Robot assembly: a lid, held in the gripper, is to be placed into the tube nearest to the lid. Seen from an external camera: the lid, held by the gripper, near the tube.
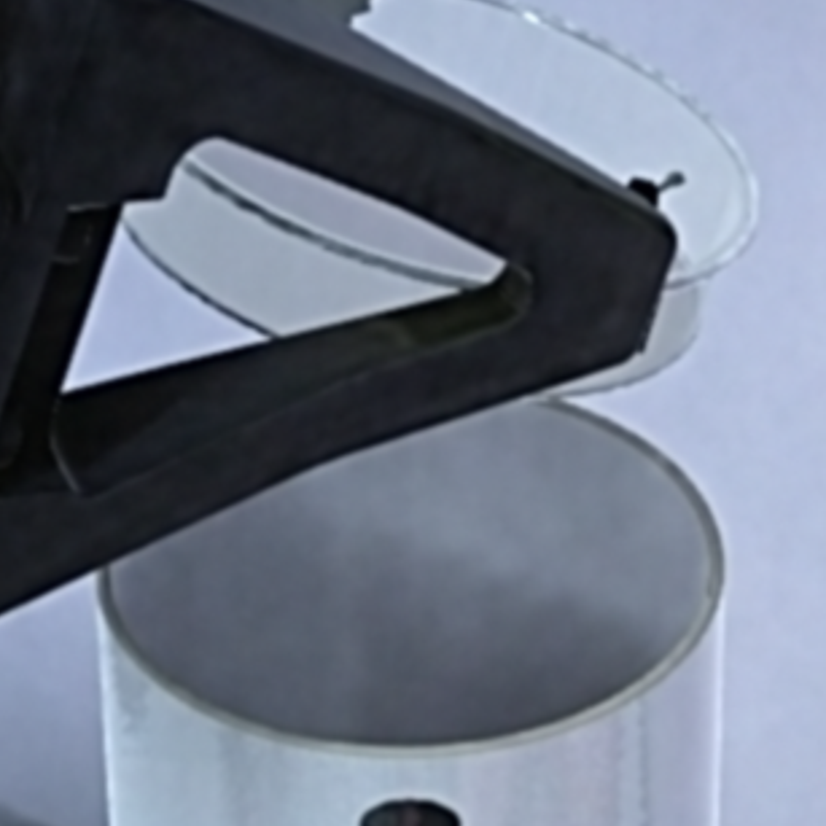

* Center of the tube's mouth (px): (409, 557)
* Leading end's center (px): (403, 235)
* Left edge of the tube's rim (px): (107, 562)
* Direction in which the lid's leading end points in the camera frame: [-0.24, 0.83, 0.49]

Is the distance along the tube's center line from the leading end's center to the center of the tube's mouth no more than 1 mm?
No
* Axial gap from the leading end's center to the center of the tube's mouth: 40.3 mm
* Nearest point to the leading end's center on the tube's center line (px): (403, 230)
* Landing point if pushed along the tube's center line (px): (409, 562)

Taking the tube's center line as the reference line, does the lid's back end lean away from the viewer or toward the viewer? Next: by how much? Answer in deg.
Away, 6°

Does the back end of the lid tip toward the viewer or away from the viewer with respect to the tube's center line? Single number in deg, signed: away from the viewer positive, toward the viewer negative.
6

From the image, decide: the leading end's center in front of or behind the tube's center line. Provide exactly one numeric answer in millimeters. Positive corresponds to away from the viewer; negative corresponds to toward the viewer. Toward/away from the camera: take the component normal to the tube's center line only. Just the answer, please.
-0.9

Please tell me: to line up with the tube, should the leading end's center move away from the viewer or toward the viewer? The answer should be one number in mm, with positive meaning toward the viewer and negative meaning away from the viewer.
-0.9

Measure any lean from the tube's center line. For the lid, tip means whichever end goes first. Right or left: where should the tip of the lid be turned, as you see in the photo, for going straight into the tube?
right

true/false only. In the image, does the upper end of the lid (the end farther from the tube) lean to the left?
false
